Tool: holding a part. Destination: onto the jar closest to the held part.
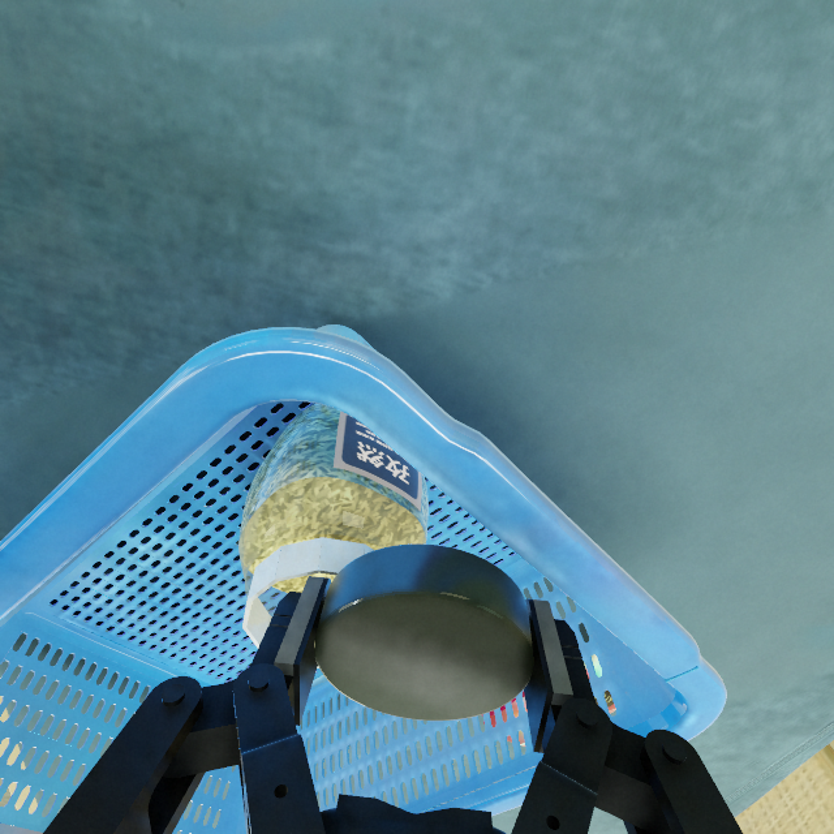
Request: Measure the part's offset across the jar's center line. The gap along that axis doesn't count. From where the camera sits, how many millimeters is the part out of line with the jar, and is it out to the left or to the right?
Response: 34 mm, to the right
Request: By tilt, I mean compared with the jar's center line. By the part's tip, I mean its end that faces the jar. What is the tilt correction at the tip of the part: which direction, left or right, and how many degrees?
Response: Left, 8°
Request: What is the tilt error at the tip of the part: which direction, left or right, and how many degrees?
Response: Right, 8°
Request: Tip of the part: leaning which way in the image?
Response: Right
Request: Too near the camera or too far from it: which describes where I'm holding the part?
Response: Too near the camera.
